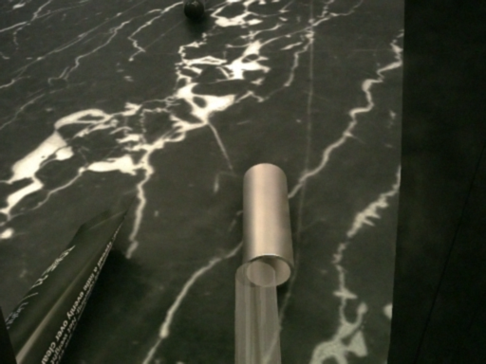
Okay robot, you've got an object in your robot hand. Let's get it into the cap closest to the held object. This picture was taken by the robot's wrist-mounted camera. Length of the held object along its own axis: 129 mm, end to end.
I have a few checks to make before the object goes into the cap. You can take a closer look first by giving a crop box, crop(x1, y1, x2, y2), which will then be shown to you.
crop(190, 224, 330, 364)
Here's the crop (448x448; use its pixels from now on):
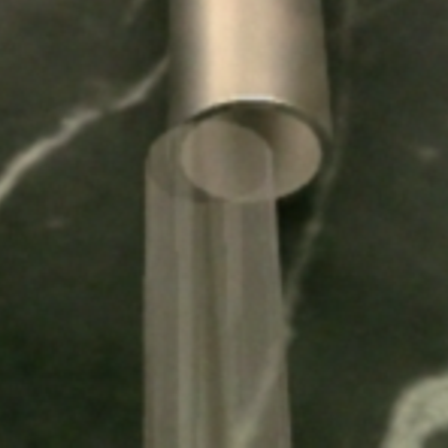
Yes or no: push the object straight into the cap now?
No. Move the object 0.35 cm to the right and 0.25 cm away from the viewer. Then guide it straight in.
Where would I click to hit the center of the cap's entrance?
[250, 156]
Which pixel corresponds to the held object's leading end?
[209, 162]
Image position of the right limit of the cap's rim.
[322, 154]
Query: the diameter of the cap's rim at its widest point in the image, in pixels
140 px
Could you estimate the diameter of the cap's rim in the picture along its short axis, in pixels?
93 px
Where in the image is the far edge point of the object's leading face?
[211, 202]
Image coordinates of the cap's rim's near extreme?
[250, 107]
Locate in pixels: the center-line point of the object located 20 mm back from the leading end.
[215, 374]
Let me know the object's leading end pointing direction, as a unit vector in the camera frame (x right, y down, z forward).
[0.00, -0.66, 0.76]
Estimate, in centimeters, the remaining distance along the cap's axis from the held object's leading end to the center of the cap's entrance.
0.27 cm
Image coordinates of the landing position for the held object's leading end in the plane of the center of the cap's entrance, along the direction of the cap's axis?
[209, 137]
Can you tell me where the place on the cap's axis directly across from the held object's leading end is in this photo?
[251, 181]
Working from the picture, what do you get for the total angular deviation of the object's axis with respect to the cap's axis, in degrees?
1°
